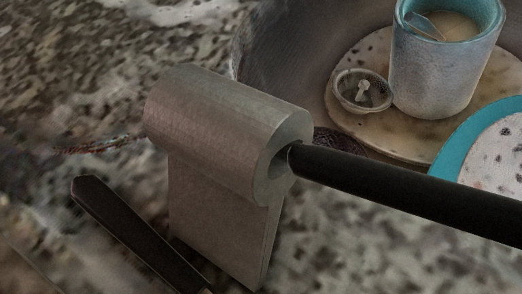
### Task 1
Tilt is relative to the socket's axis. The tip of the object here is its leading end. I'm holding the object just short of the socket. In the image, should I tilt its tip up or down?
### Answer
Up
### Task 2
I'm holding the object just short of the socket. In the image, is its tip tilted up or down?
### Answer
Down
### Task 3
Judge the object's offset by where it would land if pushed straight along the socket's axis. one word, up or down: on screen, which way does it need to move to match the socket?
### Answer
down
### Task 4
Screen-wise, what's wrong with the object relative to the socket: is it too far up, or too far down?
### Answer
It's too far up on the screen.
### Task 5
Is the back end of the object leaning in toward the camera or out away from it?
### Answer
toward
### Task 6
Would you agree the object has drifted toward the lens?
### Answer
Yes
